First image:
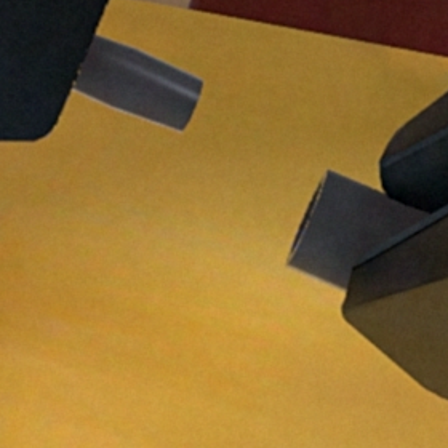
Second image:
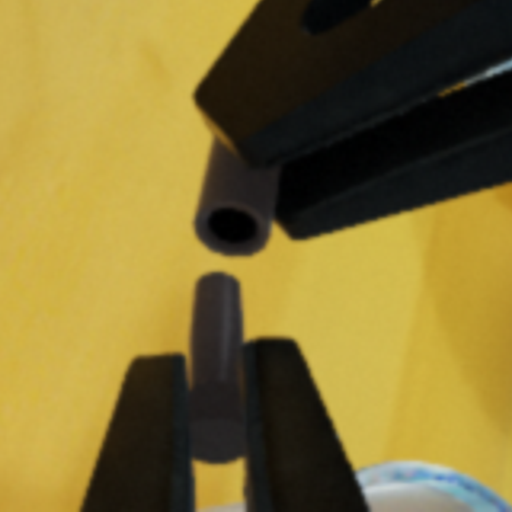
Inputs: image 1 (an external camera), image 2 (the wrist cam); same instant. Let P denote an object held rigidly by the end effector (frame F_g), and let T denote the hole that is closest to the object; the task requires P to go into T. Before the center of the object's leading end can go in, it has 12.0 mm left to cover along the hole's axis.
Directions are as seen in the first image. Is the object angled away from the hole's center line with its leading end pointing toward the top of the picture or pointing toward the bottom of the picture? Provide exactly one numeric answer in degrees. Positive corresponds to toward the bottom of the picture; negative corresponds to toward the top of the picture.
-2
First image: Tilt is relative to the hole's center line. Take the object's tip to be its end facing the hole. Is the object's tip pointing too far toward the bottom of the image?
No
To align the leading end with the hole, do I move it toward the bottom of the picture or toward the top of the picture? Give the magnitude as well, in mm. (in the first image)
5 mm down
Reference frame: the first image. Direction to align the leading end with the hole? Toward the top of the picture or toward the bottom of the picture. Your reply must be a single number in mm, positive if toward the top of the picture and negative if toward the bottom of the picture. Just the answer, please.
-5
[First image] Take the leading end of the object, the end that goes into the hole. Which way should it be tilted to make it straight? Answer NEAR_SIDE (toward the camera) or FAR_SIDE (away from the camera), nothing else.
NEAR_SIDE
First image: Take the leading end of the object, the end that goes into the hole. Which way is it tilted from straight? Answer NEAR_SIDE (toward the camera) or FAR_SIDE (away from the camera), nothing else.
FAR_SIDE
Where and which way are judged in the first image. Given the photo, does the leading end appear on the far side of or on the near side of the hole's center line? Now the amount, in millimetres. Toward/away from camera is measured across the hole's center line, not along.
0 mm
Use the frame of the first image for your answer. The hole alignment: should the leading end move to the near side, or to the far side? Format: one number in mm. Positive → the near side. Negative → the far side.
0
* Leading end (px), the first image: (191, 105)
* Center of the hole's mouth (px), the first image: (307, 218)
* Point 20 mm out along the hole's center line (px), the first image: (77, 118)
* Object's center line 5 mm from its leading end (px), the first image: (134, 82)
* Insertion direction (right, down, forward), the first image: [0.91, 0.40, -0.12]
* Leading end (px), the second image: (217, 287)
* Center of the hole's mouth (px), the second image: (232, 229)
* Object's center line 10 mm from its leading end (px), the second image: (216, 379)
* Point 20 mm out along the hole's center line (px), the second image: (197, 388)
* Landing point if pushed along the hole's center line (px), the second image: (236, 198)
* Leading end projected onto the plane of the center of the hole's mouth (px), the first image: (330, 166)
